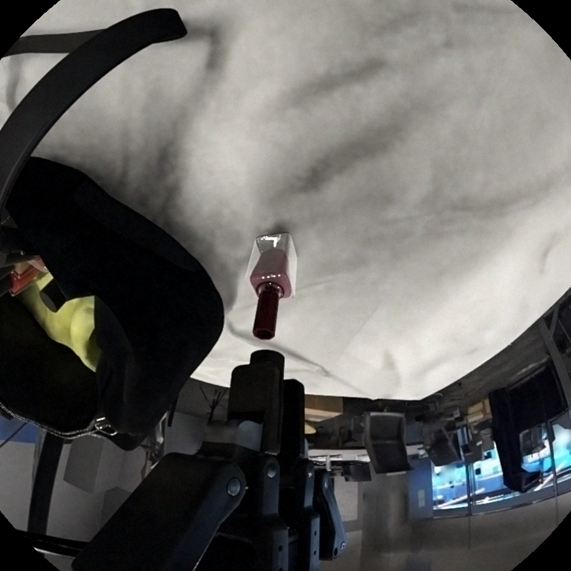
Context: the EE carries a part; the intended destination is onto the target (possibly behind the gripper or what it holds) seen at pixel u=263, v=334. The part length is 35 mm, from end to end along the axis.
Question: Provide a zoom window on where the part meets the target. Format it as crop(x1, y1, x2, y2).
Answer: crop(230, 290, 330, 390)
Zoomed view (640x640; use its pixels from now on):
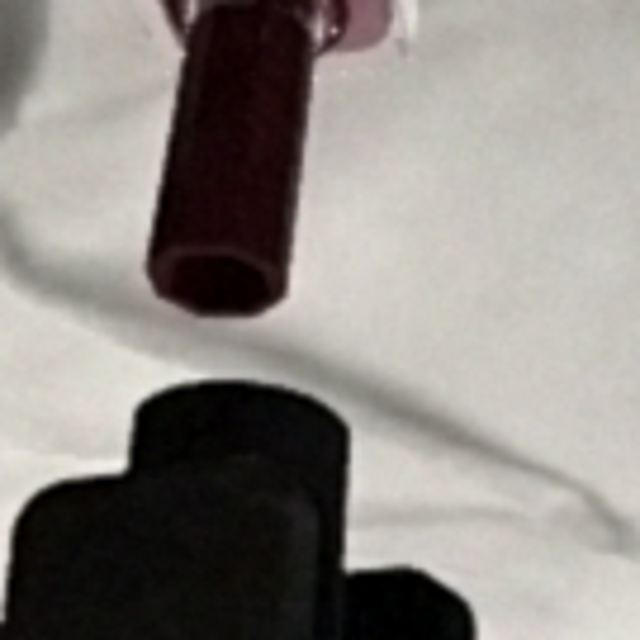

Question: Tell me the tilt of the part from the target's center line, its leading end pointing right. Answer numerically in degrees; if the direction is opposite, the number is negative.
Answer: -2

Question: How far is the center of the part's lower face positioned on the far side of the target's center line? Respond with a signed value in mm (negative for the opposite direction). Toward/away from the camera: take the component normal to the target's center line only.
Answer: -8

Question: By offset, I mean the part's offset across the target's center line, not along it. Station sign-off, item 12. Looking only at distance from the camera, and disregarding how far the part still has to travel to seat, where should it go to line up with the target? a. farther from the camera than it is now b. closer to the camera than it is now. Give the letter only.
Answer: a
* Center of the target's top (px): (215, 283)
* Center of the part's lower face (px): (241, 428)
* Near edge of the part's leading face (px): (250, 378)
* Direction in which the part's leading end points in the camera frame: [0.04, -0.74, 0.67]
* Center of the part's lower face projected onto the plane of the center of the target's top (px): (265, 238)
